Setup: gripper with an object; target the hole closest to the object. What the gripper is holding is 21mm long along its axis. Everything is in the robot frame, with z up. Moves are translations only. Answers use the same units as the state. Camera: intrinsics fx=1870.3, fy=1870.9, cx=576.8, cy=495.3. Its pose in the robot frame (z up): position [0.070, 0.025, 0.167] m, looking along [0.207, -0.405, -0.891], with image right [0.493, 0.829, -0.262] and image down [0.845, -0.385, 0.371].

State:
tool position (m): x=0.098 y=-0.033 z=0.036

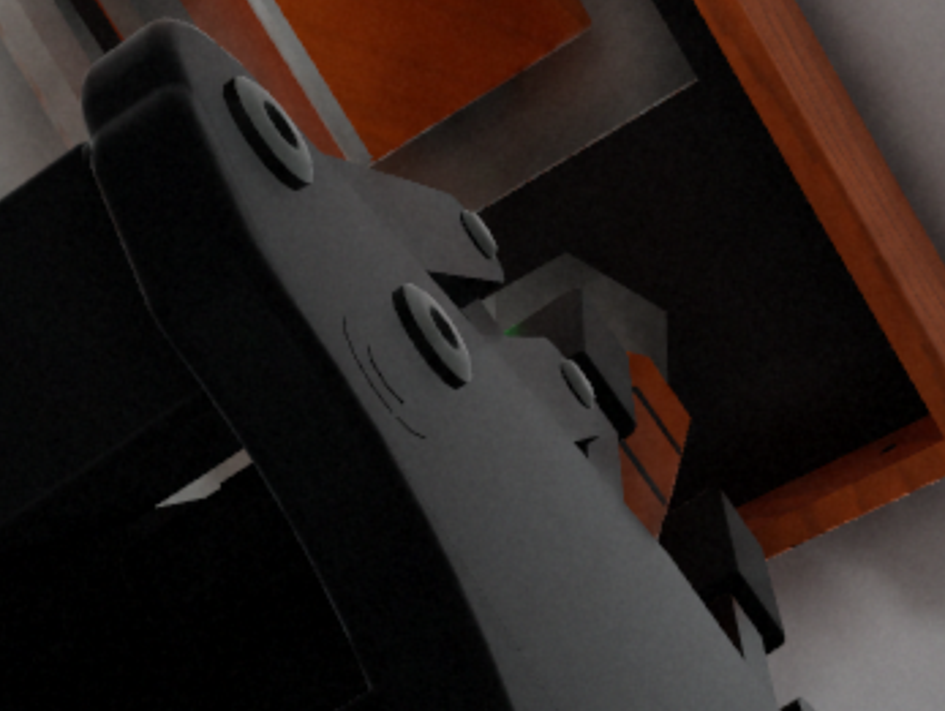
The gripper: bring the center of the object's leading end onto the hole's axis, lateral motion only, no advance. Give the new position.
x=0.095 y=-0.039 z=0.036
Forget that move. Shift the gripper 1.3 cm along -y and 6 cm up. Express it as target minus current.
x=0.000 y=-0.013 z=0.060
